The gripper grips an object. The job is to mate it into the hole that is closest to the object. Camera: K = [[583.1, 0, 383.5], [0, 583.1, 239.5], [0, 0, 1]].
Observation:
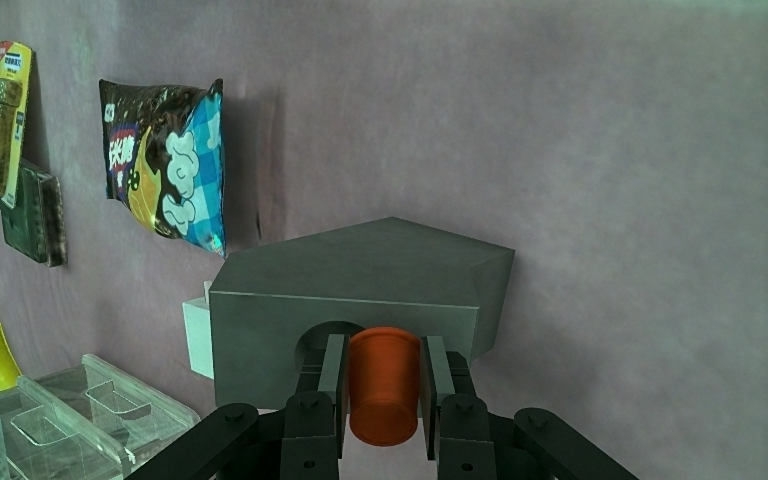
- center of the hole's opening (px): x=338, y=359
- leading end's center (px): x=384, y=359
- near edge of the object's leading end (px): x=387, y=325
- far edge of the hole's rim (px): x=337, y=395
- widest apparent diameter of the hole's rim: 90 px
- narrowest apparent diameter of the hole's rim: 74 px
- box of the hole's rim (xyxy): [294, 320, 383, 395]
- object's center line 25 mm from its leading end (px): x=383, y=415
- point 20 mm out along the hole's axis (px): x=334, y=394
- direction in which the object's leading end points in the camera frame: [0.01, -0.54, 0.84]
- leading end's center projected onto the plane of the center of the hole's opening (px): x=384, y=347
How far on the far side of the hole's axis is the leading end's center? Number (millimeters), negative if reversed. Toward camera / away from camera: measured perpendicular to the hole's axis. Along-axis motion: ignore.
-6.2
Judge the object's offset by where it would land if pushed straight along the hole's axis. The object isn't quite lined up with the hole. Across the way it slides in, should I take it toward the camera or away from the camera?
away
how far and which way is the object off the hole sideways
16.4 mm right
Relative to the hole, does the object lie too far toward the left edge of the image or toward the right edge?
It lies too far toward the right edge.
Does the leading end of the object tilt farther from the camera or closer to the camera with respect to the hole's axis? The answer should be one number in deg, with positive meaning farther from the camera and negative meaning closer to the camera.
-9
